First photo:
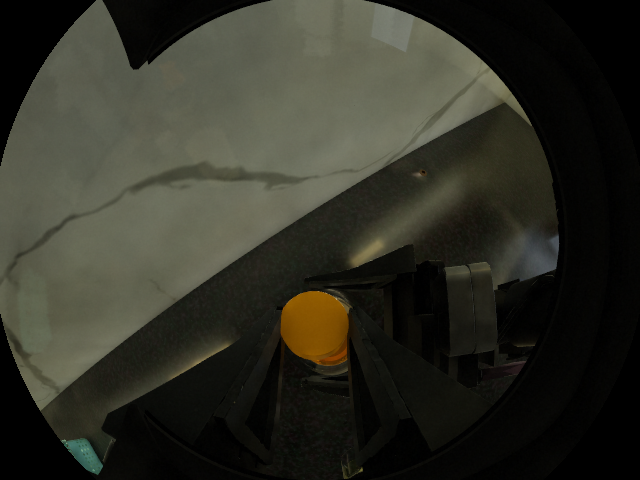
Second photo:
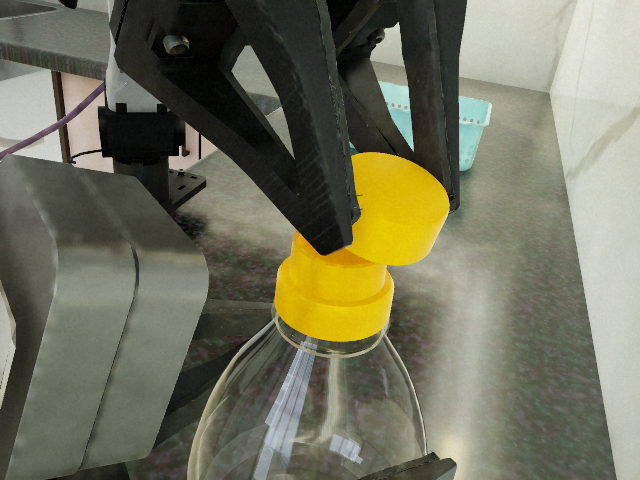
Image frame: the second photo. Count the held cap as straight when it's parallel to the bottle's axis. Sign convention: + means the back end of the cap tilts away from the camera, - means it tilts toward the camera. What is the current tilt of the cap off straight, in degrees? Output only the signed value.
-11
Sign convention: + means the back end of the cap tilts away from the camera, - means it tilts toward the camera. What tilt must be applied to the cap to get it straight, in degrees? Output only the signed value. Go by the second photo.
+11
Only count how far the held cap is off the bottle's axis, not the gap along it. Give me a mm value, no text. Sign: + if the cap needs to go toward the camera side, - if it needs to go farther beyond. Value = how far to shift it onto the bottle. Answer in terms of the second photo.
1.4
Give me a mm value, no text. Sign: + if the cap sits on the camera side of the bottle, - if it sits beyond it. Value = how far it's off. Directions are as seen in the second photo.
-1.4
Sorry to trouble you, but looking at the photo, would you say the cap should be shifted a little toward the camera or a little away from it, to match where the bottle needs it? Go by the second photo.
toward
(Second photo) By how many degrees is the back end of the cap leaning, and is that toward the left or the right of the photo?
9°, toward the right.
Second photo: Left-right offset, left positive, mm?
-8.7 mm
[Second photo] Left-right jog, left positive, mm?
8.7 mm
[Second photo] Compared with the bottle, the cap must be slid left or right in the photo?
Left
